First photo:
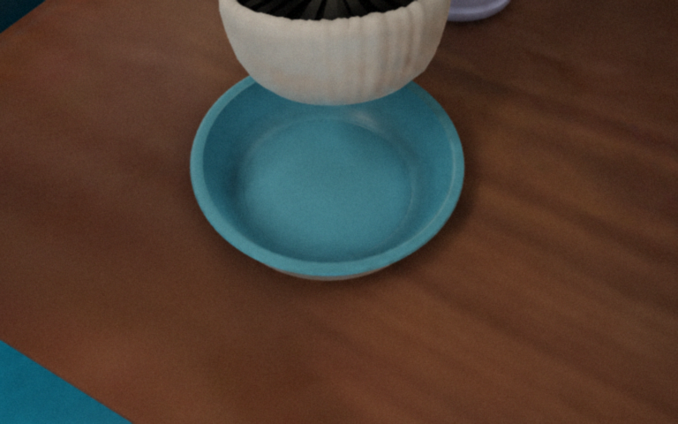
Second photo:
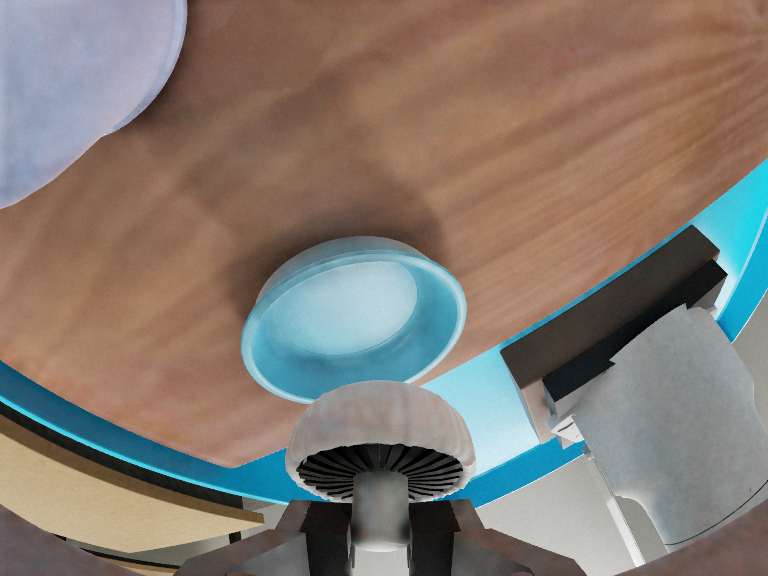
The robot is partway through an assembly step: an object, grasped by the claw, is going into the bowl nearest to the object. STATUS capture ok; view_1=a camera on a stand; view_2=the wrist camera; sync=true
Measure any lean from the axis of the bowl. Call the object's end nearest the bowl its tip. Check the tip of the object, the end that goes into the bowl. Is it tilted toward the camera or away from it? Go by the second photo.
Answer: Away from it
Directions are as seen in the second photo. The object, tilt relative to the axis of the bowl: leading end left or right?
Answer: right
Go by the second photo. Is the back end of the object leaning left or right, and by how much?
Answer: Left, 15°
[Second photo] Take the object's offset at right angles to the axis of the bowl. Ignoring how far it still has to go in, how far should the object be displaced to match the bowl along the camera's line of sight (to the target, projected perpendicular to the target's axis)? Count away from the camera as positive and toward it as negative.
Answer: +2.6 mm
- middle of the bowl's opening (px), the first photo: [328, 148]
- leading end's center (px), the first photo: [338, 68]
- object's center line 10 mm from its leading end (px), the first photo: [336, 24]
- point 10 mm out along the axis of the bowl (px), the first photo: [328, 123]
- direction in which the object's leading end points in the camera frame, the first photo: [0.05, 0.74, 0.68]
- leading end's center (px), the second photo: [381, 416]
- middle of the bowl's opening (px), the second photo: [359, 346]
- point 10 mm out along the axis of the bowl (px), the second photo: [366, 372]
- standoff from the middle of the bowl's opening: 26.2 mm
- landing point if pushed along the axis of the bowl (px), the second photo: [358, 341]
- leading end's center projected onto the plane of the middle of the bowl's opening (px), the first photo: [336, 144]
